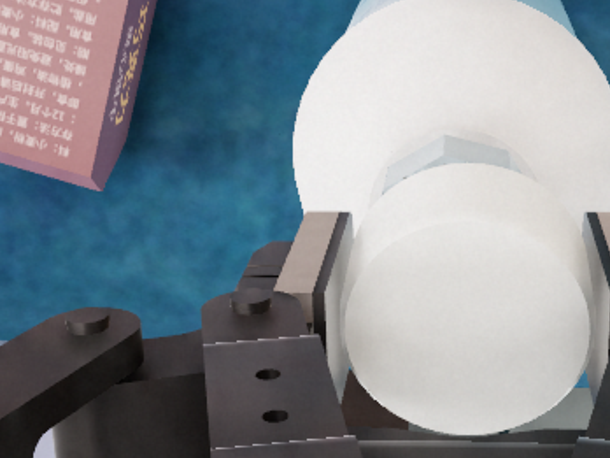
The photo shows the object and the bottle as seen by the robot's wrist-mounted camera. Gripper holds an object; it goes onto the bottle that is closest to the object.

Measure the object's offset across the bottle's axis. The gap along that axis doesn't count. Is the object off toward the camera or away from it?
toward
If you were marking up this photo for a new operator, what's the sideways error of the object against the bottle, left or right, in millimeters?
Right, 2.0 mm
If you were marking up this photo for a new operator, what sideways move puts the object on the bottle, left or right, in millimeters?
Left, 2.0 mm
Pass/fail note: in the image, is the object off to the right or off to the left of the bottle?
Off to the right
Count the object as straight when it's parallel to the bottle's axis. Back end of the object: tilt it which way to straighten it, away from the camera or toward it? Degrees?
Toward the camera, 6°
